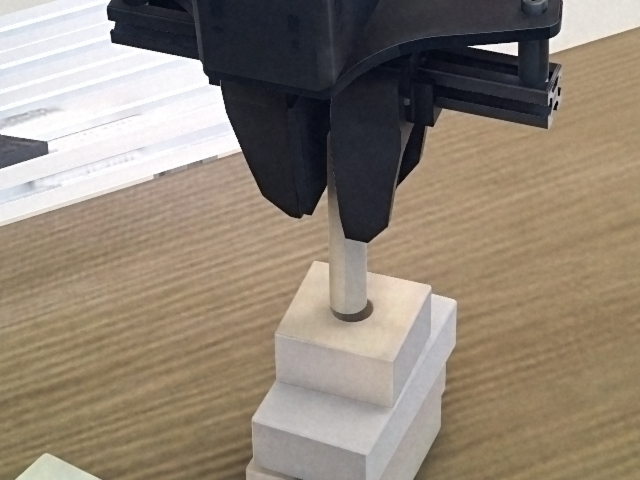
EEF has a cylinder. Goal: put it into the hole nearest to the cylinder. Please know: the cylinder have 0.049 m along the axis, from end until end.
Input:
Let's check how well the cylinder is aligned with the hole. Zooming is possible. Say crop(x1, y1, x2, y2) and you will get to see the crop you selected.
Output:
crop(320, 220, 450, 350)
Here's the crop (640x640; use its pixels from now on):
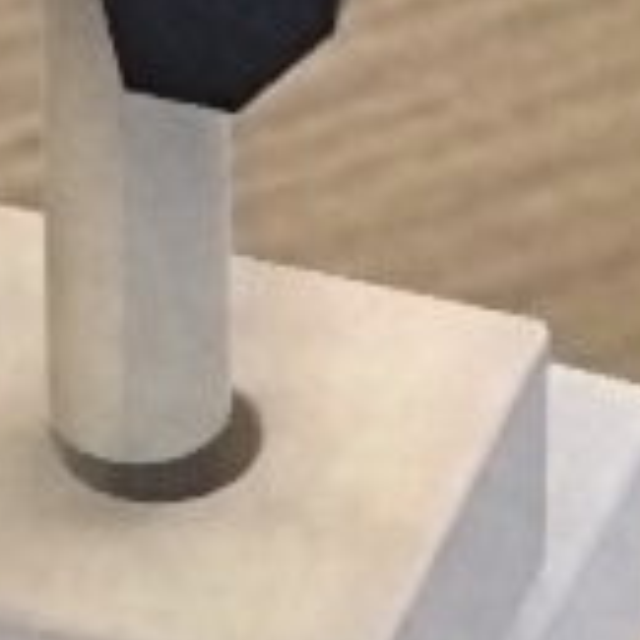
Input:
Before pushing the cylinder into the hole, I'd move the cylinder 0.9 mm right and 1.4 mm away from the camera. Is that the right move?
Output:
Yes. It's already straight, so go ahead.
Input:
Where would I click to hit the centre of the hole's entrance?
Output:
(158, 433)
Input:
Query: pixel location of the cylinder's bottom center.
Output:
(139, 405)
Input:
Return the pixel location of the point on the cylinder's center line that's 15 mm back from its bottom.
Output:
(135, 159)
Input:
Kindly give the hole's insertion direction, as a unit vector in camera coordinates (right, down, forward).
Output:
[0.01, 0.78, 0.62]
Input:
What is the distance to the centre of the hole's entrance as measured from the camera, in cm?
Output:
57.7 cm
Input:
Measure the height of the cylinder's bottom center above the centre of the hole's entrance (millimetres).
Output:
2.8 mm
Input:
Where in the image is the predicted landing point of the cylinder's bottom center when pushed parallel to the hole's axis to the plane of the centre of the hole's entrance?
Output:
(139, 451)
